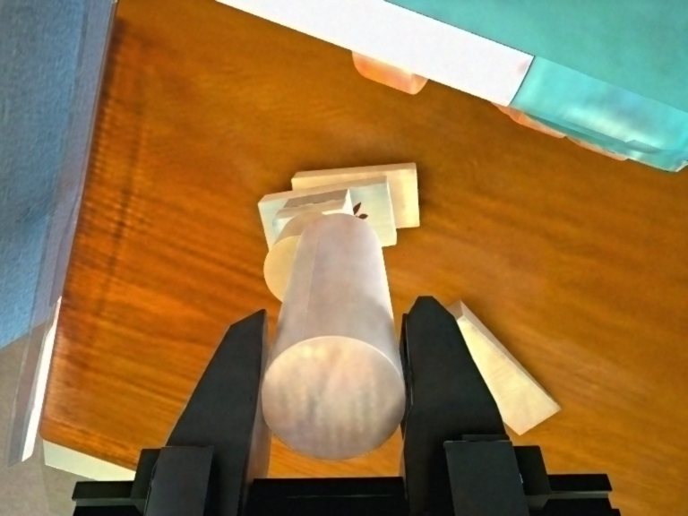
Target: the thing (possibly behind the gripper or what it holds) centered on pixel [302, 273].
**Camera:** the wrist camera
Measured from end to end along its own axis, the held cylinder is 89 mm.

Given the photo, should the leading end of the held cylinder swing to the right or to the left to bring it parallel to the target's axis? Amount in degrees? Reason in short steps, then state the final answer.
Leading end at (339, 254)
50 mm back along its center line: (336, 317)
If it were straight, that would be at (320, 320)
The difference has a component of 13.8 px to the right
At about 3.75 px/mm, that's 13.8 / 3.75 = 3.7 mm
Its back end leans asin(3.7 / 50) = 4° that way, so its leading end points to the left
Answer: 4° right

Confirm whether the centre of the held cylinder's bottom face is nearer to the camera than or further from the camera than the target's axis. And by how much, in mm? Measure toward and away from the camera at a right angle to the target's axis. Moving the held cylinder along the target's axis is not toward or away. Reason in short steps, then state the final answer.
Leading end at (339, 254), target at (302, 273)
Gap along the axis ≈ 8.1 mm
Pushed straight on, it lands at (341, 245)
Its miss has a component of 38.3 px nearer to the camera
Scale that way ≈ 2.53 px/mm
Offset = 38.3 / 2.53 = 15.1 mm
Answer: 15.1 mm nearer

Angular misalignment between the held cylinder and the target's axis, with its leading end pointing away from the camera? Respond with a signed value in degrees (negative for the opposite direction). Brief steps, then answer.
If it were straight, the held cylinder would be seen about 22° from end-on
It's seen about 20° from end-on
Its back end leans 22 - 20 = 2° nearer to the camera, so its leading end points further from the camera
Answer: 2

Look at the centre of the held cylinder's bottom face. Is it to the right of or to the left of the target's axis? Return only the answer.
right
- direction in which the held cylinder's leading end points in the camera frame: [0.01, -0.35, 0.94]
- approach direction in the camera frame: [0.09, -0.36, 0.93]
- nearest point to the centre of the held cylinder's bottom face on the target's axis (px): (299, 282)
